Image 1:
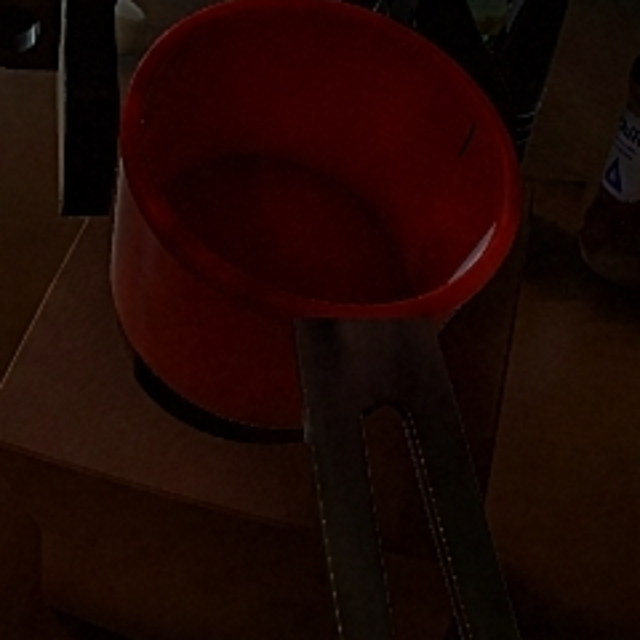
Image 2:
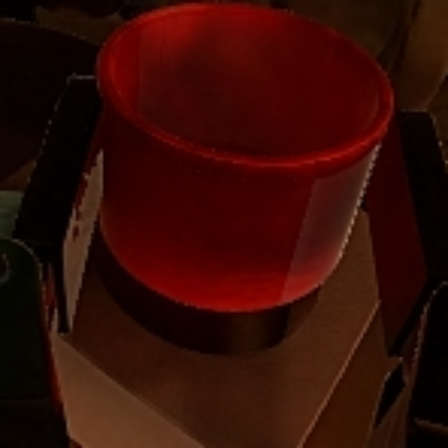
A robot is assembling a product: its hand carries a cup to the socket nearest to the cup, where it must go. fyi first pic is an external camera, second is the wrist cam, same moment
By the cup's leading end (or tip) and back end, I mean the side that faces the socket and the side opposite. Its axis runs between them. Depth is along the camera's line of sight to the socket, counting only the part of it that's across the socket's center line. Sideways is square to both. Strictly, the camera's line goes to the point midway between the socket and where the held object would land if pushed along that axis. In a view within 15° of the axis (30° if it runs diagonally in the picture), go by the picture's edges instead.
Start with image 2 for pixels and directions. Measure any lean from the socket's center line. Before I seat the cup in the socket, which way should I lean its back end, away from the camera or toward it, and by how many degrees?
Toward the camera, by 3 degrees.
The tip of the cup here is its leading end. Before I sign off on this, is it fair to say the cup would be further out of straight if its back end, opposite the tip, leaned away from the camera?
Yes
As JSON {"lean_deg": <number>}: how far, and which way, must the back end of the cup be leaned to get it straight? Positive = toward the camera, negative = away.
{"lean_deg": 3}
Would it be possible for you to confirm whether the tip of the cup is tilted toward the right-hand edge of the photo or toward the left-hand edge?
It is tilted toward the right-hand edge.
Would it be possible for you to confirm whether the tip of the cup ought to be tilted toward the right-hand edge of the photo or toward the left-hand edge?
It ought to be tilted toward the left-hand edge.
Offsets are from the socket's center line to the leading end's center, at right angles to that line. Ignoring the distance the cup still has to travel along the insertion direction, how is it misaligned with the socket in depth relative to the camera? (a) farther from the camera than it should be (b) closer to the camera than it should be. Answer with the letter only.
a
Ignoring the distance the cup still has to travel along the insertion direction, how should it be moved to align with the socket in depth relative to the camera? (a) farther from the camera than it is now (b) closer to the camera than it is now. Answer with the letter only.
b
